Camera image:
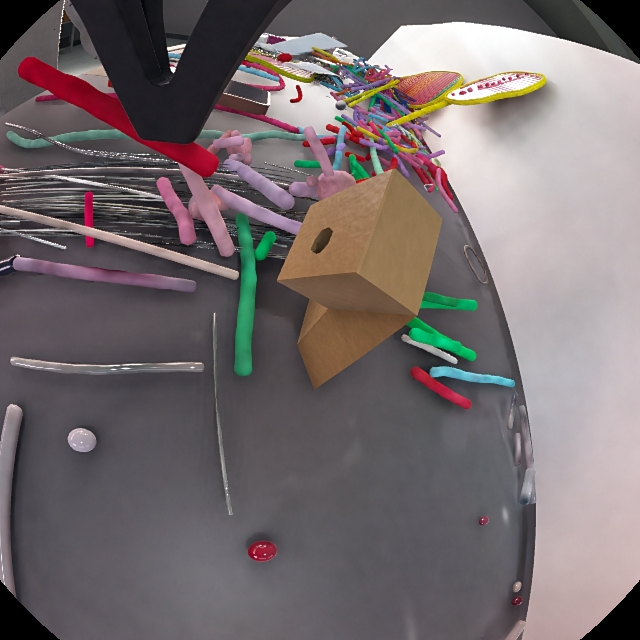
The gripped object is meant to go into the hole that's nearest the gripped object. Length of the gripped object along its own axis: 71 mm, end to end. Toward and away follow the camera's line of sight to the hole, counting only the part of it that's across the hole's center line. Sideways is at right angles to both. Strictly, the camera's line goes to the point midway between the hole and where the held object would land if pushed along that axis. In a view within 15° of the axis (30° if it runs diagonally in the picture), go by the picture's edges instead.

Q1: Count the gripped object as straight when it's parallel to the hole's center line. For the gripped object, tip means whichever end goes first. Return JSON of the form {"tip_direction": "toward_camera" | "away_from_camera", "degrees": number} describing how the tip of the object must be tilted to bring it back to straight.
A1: {"tip_direction": "toward_camera", "degrees": 3}

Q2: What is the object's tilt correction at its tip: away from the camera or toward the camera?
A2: The tip needs 3° toward the camera.

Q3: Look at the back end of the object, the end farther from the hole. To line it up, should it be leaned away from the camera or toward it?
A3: Away

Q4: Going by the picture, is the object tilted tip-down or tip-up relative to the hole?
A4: tip-down

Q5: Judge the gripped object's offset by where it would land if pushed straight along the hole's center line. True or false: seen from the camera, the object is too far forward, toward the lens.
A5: False

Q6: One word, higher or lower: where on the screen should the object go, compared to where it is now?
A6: lower
